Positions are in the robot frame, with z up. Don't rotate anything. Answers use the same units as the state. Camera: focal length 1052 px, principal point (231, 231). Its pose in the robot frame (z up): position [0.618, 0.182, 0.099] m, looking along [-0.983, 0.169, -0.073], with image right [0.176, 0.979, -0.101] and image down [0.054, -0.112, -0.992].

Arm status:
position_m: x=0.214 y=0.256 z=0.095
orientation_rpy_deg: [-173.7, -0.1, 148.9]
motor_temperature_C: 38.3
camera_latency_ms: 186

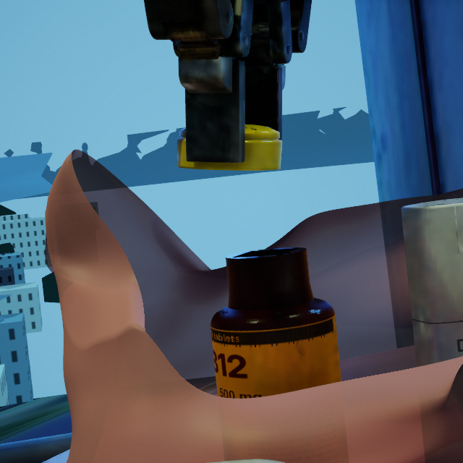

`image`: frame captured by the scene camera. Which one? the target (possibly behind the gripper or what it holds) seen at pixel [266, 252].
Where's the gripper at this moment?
x=0.214 y=0.256 z=0.095
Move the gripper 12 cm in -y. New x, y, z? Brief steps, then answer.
Now at x=0.214 y=0.256 z=0.095
Move by x=0.000 y=-0.120 z=0.000
x: 0.214 + 0.000 = 0.214
y: 0.256 - 0.120 = 0.136
z: 0.095 + 0.000 = 0.095
Final answer: x=0.214 y=0.136 z=0.095
